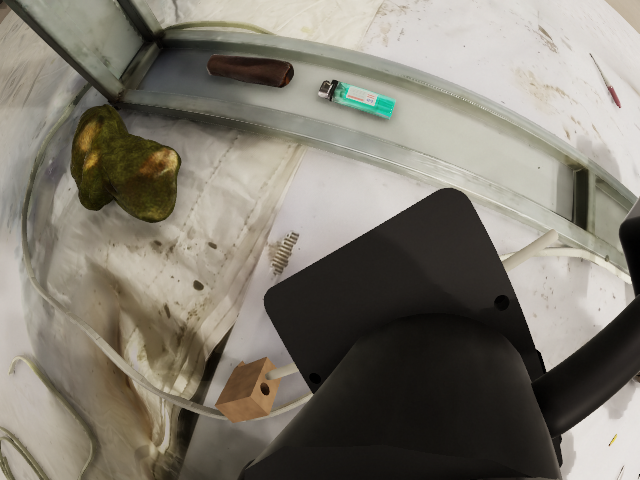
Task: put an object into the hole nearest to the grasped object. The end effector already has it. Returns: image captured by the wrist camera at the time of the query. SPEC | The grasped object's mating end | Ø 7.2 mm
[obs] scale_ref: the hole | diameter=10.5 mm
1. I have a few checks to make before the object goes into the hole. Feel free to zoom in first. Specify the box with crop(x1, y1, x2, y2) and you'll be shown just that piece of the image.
crop(220, 330, 320, 430)
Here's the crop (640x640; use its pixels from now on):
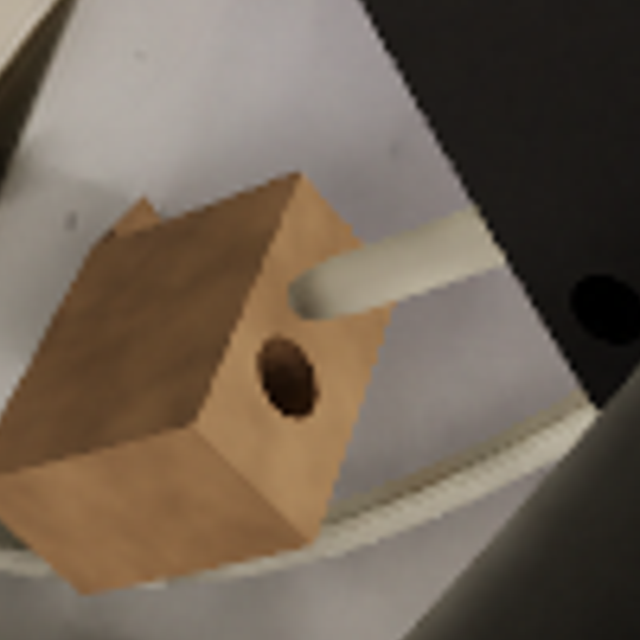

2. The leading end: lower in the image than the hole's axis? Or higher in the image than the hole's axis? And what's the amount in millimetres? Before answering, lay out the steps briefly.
Leading end at (295, 301), hole at (288, 377)
Gap along the axis ≈ 0.9 mm
Pushed straight in, it lands at (289, 303)
Its miss has a component of 69.9 px toward the top of the picture
Scale that way ≈ 8.43 px/mm
Offset = 69.9 / 8.43 = 8.3 mm
=> 8.3 mm higher

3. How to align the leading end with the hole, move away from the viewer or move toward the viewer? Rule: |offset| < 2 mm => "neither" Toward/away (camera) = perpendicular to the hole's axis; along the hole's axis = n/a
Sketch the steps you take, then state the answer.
Leading end at (295, 301), hole at (288, 377)
Gap along the axis ≈ 0.9 mm
Pushed straight in, it lands at (289, 303)
Its miss has a component of 27.2 px away from the viewer
Scale that way ≈ 5.07 px/mm
Offset = 27.2 / 5.07 = 5.4 mm
=> toward

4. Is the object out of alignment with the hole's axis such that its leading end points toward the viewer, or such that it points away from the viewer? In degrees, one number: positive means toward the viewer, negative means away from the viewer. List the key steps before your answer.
If it were straight, the object would be seen about 54° from end-on
It's seen about 51° from end-on
Its tail end leans 54 - 51 = 3° toward the viewer, so its leading end points away from the viewer
=> -3

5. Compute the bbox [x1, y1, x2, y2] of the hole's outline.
[257, 335, 317, 420]

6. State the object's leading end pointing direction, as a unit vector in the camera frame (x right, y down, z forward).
[-0.82, 0.49, 0.31]

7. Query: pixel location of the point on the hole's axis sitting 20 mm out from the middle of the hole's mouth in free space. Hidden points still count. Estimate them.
(426, 333)

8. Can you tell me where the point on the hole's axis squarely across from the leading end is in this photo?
(294, 375)

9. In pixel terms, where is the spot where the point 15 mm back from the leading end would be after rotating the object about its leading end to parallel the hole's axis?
(395, 267)
